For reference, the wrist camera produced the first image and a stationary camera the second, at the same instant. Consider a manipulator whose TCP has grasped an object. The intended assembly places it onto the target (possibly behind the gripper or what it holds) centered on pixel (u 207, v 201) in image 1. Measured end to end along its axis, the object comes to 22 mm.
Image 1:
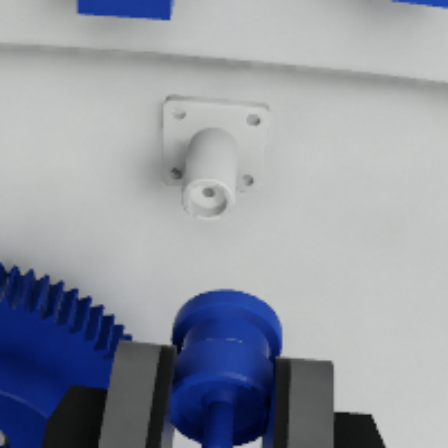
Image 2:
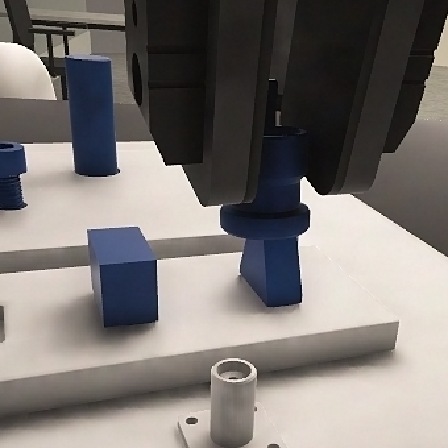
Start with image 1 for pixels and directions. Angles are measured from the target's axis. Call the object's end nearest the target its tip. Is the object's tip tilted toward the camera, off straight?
No.
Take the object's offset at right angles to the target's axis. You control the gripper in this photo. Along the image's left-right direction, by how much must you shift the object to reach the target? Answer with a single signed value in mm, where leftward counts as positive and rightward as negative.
+4.4 mm
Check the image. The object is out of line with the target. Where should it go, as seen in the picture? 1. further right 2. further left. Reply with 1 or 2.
2
